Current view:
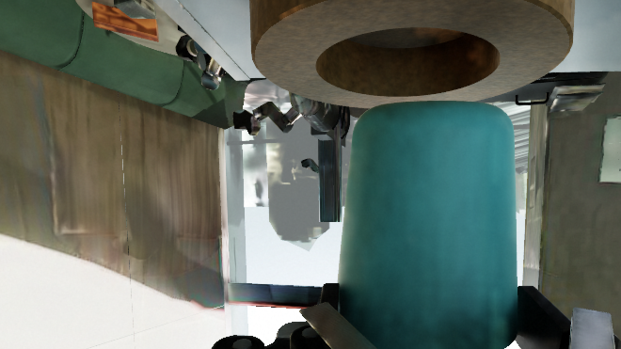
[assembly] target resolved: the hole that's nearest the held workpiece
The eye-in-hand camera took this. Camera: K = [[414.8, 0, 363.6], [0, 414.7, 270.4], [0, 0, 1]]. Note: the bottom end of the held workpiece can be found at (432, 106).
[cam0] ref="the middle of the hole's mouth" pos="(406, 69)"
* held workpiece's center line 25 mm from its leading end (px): (429, 175)
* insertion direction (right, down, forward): [0.00, -0.99, -0.11]
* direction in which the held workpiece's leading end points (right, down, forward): [0.00, -0.96, -0.28]
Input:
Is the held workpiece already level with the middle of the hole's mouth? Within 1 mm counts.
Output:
no
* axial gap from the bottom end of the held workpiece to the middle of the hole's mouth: 14.3 mm
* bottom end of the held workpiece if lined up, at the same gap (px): (405, 109)
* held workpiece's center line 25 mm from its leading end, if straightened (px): (431, 175)
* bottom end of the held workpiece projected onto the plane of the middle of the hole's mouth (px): (433, 65)
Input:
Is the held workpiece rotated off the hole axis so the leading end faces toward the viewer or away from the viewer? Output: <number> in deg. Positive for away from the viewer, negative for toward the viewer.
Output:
-10
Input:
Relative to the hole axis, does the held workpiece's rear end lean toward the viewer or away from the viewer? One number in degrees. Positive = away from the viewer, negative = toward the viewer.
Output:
10
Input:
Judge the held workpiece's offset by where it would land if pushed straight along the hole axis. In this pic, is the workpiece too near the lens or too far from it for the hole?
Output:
Too near
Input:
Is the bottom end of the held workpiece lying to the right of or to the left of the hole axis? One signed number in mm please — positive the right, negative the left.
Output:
9.8
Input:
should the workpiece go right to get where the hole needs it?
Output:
no
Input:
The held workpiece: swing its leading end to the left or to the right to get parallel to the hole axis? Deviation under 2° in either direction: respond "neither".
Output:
neither
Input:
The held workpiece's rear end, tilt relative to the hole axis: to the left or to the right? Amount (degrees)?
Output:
left, 1°
